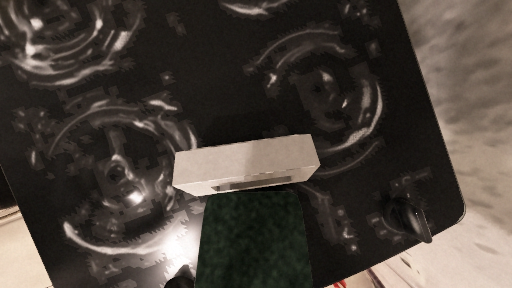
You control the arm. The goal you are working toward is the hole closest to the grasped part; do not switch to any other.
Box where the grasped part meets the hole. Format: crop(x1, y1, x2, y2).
crop(160, 108, 340, 288)
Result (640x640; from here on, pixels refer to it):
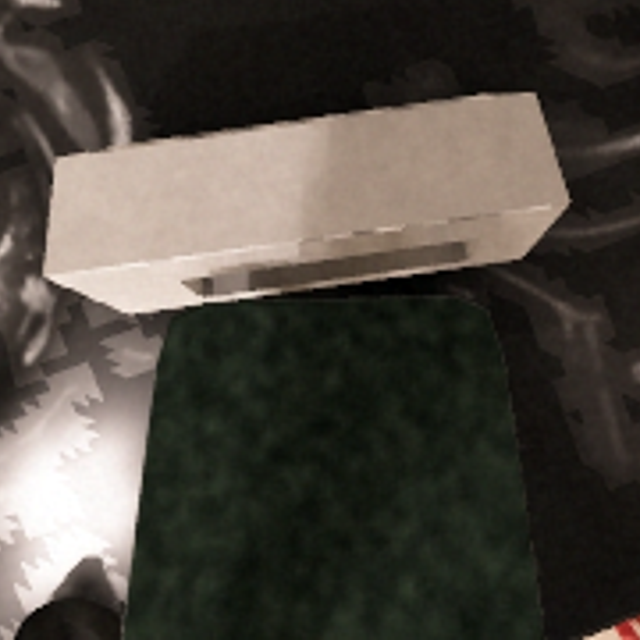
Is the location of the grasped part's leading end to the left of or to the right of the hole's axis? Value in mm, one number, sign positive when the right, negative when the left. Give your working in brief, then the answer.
Leading end at (330, 304), hole at (333, 270)
Gap along the axis ≈ 11.0 mm
Pushed straight in, it lands at (325, 260)
Its miss has a component of 6.8 px to the left
Scale that way ≈ 3.88 px/mm
Offset = 6.8 / 3.88 = 1.8 mm
Answer: -1.8
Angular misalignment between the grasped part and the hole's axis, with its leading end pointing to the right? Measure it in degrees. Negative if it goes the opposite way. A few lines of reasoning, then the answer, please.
Leading end at (330, 304)
50 mm back along its center line: (333, 561)
If it were straight, that would be at (359, 557)
The difference has a component of 26.8 px to the left
At about 5.0 px/mm, that's 26.8 / 5.0 = 5.4 mm
Its tail end leans asin(5.4 / 50) = 6° that way, so its leading end points to the right
Answer: 6
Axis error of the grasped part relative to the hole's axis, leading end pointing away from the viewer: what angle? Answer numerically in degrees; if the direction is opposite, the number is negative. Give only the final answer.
2
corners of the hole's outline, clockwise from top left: (177, 280), (483, 237), (469, 260), (202, 298)
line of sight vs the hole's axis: 76°
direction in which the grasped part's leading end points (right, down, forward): [-0.02, -0.88, 0.48]
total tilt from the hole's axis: 6°
